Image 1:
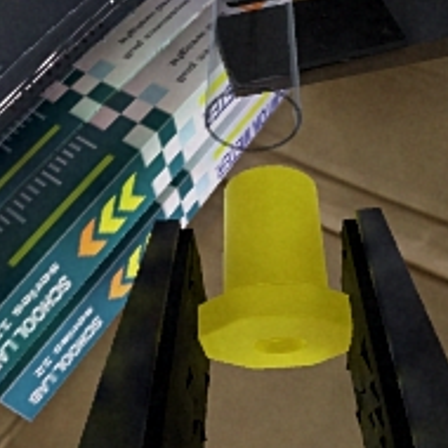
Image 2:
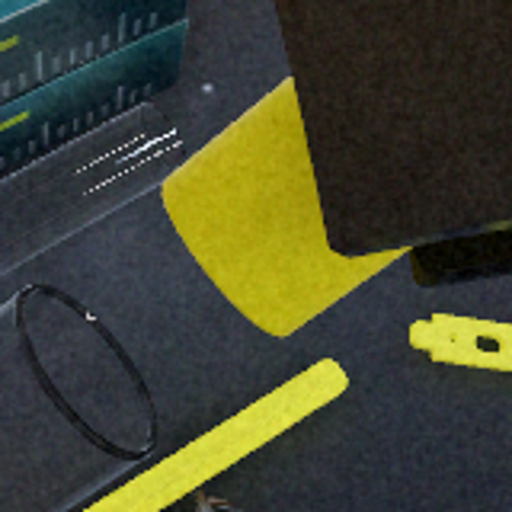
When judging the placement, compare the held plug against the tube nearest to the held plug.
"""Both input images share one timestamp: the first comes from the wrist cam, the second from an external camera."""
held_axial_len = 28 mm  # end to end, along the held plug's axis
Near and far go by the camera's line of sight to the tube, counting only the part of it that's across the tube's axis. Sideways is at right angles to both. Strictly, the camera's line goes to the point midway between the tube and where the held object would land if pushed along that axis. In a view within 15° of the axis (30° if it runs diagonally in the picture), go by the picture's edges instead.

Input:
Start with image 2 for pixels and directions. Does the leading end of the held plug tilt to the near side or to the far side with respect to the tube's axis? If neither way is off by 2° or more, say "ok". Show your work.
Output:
If it were straight, the held plug would be seen about 77° from end-on
It's seen about 76° from end-on
Its back end leans 77 - 76 = 1° to the near side, so its leading end points to the far side
Answer: ok
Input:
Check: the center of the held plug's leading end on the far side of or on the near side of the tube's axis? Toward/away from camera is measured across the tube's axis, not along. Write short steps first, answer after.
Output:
Image 2: leading end at (224, 258), tube at (92, 368)
Image 1: leading end at (270, 191), tube at (252, 122)
Let g be the gap along the axis, d the offset away from image 2's camera, and s the offset downward in image 2
s ≈ -0.9 mm
In image 2 it looks 14.0 mm out along the axis: 0.92 g + 0.39 d = 14.0
In image 1 it looks 2.9 mm across the axis (right is positive): -0.94 d - 0.33 s = 2.9
Solving: g = 16.4 mm, d = -2.8 mm
Answer: Near side
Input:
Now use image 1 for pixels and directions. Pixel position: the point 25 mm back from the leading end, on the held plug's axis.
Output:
(278, 325)
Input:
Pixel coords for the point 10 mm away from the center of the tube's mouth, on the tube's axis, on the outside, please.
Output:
(253, 163)
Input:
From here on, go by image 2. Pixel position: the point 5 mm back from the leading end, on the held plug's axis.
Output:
(272, 222)
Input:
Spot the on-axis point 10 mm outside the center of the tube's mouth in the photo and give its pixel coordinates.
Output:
(178, 305)
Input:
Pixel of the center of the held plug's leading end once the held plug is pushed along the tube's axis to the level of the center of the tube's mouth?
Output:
(76, 367)
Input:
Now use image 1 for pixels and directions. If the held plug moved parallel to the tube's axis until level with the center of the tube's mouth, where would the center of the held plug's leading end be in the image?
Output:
(268, 121)
